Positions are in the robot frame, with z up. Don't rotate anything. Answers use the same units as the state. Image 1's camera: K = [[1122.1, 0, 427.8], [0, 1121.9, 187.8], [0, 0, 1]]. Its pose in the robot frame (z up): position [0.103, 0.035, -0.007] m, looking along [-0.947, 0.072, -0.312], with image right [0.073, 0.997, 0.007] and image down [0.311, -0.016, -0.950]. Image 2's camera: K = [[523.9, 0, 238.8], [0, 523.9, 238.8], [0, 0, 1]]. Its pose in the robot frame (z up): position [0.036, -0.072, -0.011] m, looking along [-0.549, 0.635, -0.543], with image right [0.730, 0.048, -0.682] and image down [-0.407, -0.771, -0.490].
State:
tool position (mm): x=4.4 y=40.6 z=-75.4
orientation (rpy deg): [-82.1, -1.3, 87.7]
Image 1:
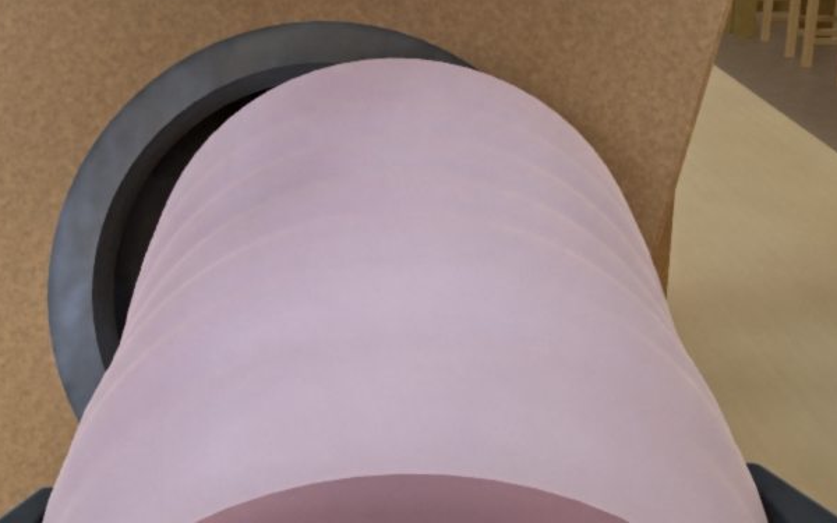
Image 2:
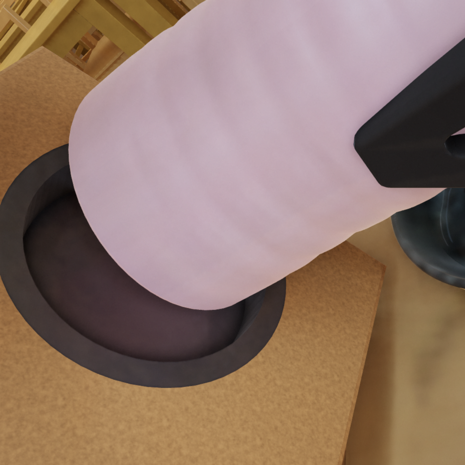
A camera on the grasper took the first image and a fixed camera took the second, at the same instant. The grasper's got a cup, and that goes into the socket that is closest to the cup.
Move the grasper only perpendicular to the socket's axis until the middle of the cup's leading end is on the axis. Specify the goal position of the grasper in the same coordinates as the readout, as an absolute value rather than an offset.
x=3.8 y=28.8 z=-73.9

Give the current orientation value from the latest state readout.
[-82.1, -1.3, 87.7]
